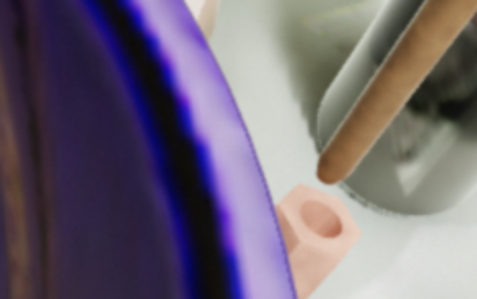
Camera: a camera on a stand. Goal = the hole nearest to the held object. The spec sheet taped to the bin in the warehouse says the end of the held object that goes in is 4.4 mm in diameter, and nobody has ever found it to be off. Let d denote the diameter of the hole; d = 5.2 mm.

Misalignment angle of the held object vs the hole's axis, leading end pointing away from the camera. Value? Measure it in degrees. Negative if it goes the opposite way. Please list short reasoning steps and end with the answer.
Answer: If it were straight, the held object would be seen about 57° from end-on
It's seen about 49° from end-on
Its rear end leans 57 - 49 = 8° toward the camera, so its leading end points away from the camera
So: 8
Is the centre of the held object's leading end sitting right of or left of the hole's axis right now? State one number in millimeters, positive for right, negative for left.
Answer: -2.7
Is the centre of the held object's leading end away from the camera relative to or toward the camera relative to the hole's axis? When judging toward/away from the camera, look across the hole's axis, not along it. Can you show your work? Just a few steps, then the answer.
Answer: Leading end at (326, 176), hole at (321, 219)
Gap along the axis ≈ 1.6 mm
Pushed straight in, it lands at (318, 185)
Its miss has a component of 24.1 px away from the camera
Scale that way ≈ 5.44 px/mm
Offset = 24.1 / 5.44 = 4.4 mm
So: Away
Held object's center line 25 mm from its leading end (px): (441, 18)
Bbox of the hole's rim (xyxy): [300, 200, 342, 238]
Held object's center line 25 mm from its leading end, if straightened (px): (464, 18)
